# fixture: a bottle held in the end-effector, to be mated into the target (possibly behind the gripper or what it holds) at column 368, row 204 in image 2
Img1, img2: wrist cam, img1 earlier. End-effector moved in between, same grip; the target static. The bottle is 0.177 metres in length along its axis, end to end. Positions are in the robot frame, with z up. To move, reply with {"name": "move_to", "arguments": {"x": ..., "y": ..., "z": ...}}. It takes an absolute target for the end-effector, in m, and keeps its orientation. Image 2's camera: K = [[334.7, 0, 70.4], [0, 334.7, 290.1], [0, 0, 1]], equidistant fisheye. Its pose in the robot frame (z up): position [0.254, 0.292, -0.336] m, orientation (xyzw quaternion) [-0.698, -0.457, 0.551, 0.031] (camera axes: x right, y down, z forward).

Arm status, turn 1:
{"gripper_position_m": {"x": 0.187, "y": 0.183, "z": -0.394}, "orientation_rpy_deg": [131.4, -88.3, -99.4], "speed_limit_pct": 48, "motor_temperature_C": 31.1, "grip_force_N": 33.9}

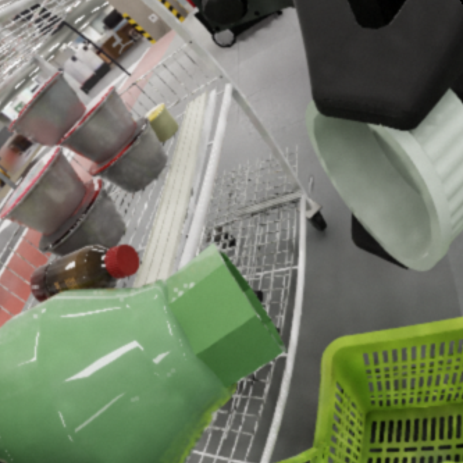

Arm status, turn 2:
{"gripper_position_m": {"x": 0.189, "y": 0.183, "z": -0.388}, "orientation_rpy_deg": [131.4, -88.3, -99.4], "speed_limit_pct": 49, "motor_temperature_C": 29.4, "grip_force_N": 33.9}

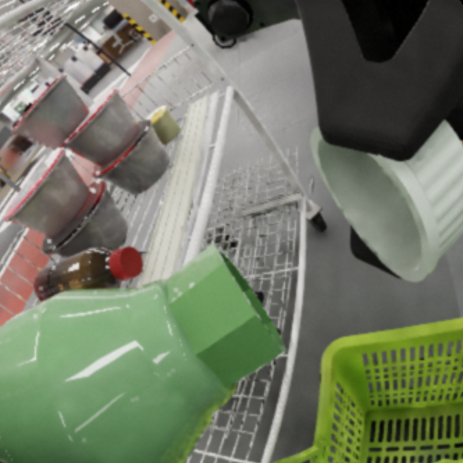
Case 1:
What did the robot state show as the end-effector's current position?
{"x": 0.189, "y": 0.183, "z": -0.388}

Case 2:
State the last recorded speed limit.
49%

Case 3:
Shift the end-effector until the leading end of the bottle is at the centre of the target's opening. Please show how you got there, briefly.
Now at {"x": 0.189, "y": 0.183, "z": -0.388}
Move by {"x": 0.005, "y": 0.029, "z": 0.005}
x: 0.189 + 0.005 = 0.194
y: 0.183 + 0.029 = 0.212
z: -0.388 + 0.005 = -0.383
Answer: {"name": "move_to", "arguments": {"x": 0.194, "y": 0.212, "z": -0.383}}

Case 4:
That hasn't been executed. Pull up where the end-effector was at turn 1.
{"x": 0.187, "y": 0.183, "z": -0.394}
